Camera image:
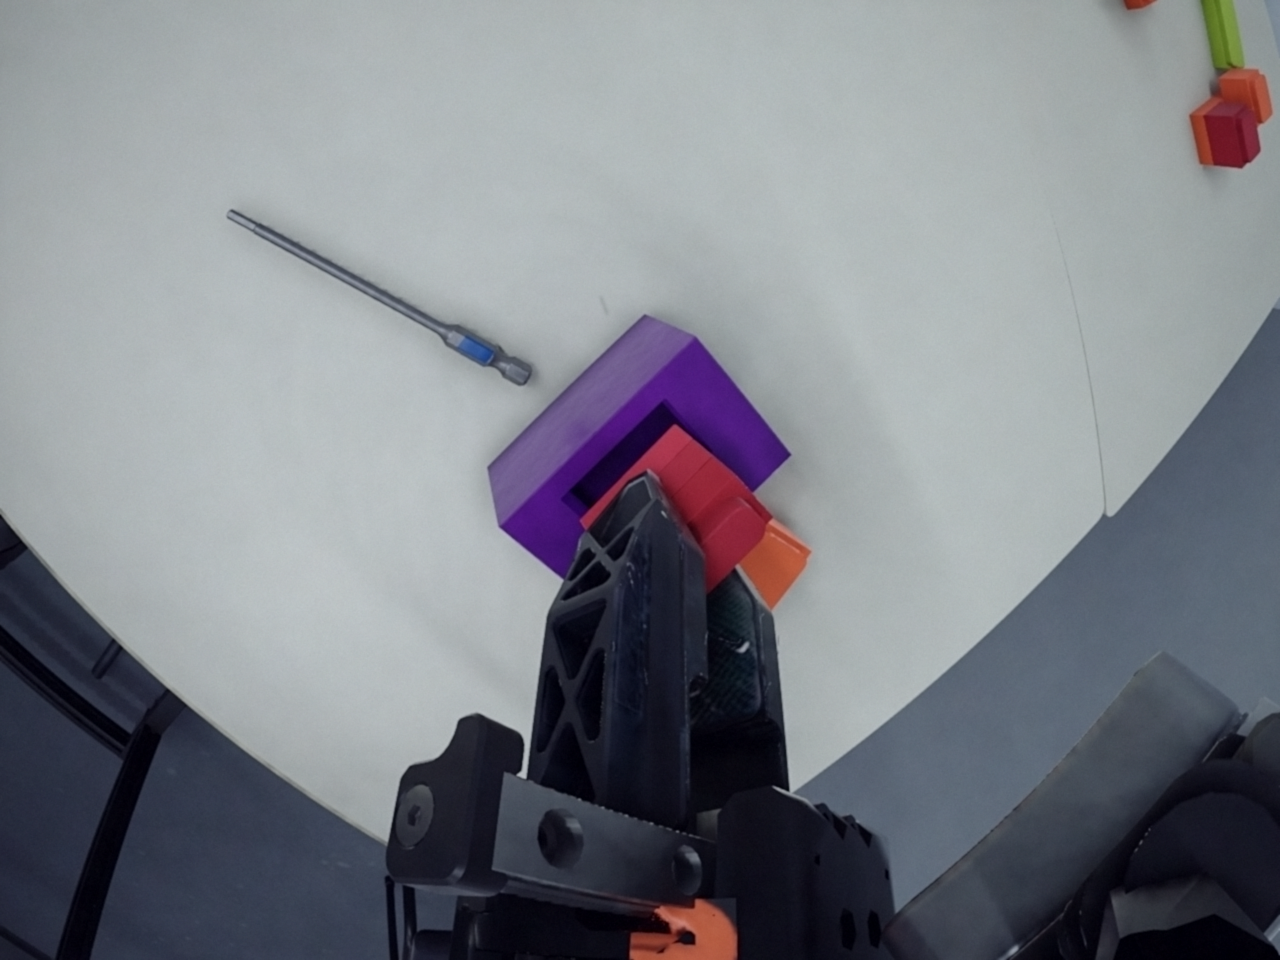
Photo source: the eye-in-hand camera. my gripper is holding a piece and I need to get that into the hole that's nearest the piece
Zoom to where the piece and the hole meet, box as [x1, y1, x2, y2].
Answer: [510, 380, 760, 630]
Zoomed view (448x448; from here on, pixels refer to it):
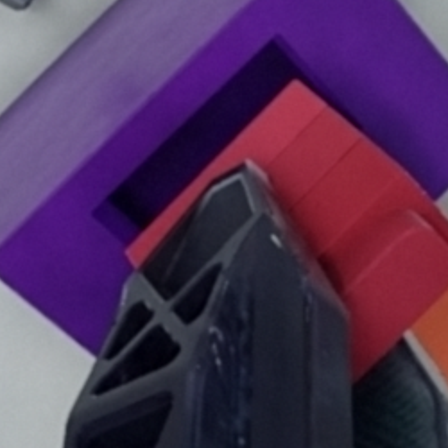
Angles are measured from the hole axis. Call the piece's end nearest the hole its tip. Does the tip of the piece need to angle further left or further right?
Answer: Further right
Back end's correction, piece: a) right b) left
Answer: b
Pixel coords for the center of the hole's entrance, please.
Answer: (229, 169)
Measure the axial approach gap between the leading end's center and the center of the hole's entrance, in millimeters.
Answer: 9.3 mm
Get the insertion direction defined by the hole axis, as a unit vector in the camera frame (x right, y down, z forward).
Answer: [-0.28, -0.36, 0.89]
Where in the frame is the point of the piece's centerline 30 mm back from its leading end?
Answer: (347, 315)
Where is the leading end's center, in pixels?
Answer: (245, 199)
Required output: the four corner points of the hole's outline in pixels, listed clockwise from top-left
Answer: (89, 213), (278, 31), (363, 127), (184, 298)
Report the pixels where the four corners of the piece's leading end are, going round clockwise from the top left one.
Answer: (295, 77), (362, 149), (199, 312), (124, 251)
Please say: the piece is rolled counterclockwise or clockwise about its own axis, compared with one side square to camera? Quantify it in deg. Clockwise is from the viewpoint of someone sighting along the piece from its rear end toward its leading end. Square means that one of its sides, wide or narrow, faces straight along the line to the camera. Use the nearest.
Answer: Counterclockwise, 5.2°
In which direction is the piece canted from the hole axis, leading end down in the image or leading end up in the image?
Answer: Up
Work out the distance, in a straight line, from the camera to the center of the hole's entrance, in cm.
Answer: 15.8 cm
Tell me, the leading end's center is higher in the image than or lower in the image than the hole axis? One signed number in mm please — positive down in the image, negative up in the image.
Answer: 0.6
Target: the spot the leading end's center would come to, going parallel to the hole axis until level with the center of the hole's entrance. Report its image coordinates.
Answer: (226, 173)
